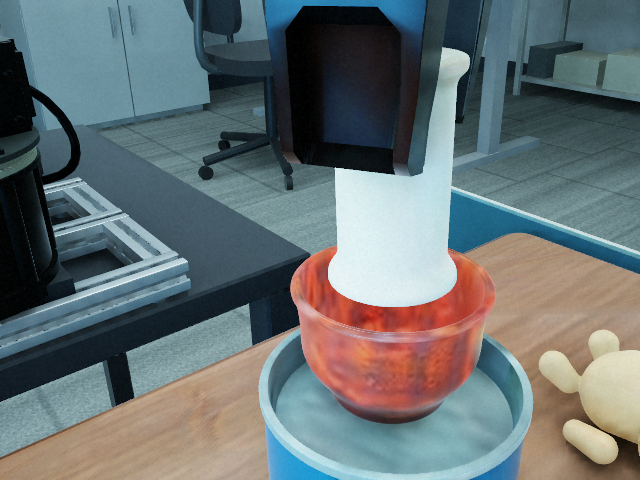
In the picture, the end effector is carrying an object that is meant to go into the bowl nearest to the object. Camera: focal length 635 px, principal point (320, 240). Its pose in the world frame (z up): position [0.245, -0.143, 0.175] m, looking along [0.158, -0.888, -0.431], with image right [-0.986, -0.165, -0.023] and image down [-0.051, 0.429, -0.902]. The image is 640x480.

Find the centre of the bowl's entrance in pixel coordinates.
(391, 279)

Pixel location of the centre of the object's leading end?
(391, 274)

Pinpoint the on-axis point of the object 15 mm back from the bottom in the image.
(392, 214)

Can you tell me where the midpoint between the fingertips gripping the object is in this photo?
(393, 142)

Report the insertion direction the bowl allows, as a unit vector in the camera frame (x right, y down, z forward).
[0.02, 0.90, 0.43]

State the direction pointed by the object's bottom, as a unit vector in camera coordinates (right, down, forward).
[0.04, 0.91, 0.42]

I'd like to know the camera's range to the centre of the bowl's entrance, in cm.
14.9 cm

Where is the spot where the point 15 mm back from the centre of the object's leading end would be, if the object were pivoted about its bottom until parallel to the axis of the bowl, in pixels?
(393, 214)

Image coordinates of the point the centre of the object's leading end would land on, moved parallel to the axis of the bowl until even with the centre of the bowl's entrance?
(391, 281)

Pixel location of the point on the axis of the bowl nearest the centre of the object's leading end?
(391, 273)

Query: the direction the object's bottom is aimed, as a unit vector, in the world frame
[-0.02, 0.01, -1.00]

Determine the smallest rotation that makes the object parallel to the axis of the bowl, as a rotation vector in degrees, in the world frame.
[0, -1, 0]
